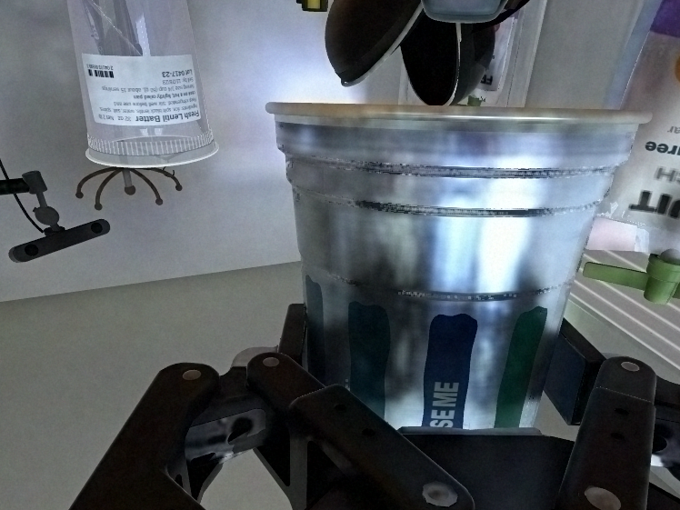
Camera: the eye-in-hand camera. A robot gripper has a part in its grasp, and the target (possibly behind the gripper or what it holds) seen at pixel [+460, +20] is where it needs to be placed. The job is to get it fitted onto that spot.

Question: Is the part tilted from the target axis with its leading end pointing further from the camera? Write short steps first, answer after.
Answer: Leading end at x=446, y=105
50 mm back along its center line: x=428, y=280
If it were straight, that would be at x=424, y=270
The difference has a component of 11.5 px nearer to the camera
At about 1.48 px/mm, that's 11.5 / 1.48 = 7.8 mm
Its tail end leans asin(7.8 / 50) = 9° that way, so its leading end points further from the camera
Answer: yes
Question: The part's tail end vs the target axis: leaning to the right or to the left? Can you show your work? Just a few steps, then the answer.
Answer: Leading end at x=446, y=105
50 mm back along its center line: x=428, y=280
If it were straight, that would be at x=424, y=270
The difference has a component of 5.8 px to the right
At about 3.21 px/mm, that's 5.8 / 3.21 = 1.8 mm
Its tail end leans asin(1.8 / 50) = 2° that way, so its leading end points to the left
Answer: right
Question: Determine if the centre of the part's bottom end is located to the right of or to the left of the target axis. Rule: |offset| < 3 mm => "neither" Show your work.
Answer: Leading end at x=446, y=105, target at x=460, y=20
Gap along the axis ≈ 19.5 mm
Pushed straight on, it lands at x=457, y=21
Its miss has a component of 3.3 px to the left
Scale that way ≈ 4.06 px/mm
Offset = 3.3 / 4.06 = 0.8 mm
Answer: neither
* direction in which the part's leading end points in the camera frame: [0.02, -0.92, -0.38]
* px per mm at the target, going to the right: 4.0
